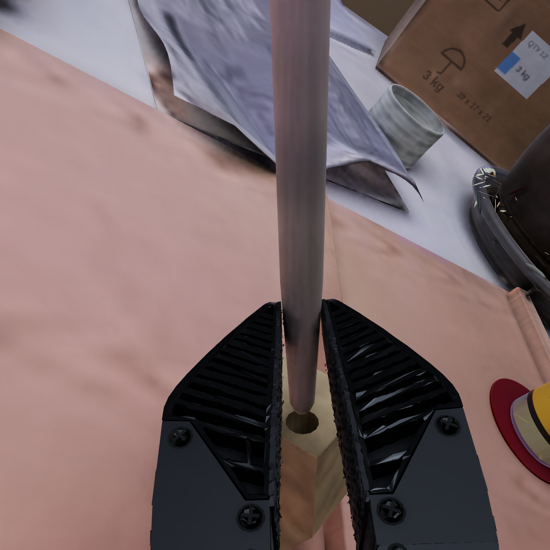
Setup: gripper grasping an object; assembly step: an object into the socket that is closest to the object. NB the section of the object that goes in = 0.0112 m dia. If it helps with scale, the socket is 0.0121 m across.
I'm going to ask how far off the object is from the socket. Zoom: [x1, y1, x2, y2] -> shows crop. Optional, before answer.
[240, 310, 390, 460]
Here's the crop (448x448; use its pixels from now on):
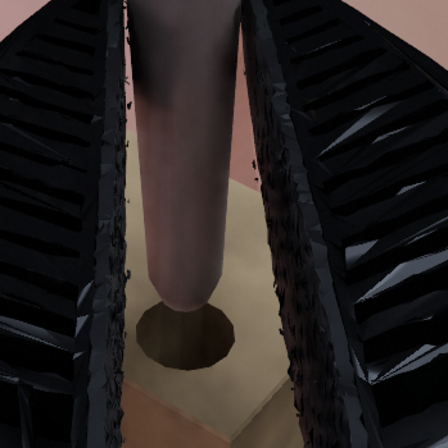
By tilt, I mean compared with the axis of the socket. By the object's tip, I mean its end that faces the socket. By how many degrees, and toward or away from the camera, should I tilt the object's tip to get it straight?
9 degrees, toward the camera.
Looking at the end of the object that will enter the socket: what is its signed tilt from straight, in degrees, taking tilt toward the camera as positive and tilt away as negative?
-9°
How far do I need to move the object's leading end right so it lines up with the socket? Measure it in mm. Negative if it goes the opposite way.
+0.3
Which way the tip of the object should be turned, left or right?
It should be turned to the left.
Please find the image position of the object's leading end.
[184, 290]
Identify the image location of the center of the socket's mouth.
[185, 333]
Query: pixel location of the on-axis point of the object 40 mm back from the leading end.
[183, 48]
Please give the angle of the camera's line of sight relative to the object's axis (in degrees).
38°
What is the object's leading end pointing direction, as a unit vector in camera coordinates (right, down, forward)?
[0.03, 0.78, 0.62]
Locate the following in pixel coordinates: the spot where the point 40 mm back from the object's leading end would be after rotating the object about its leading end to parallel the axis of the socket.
[196, 11]
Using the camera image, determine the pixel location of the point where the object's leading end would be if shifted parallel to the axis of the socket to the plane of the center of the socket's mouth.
[183, 332]
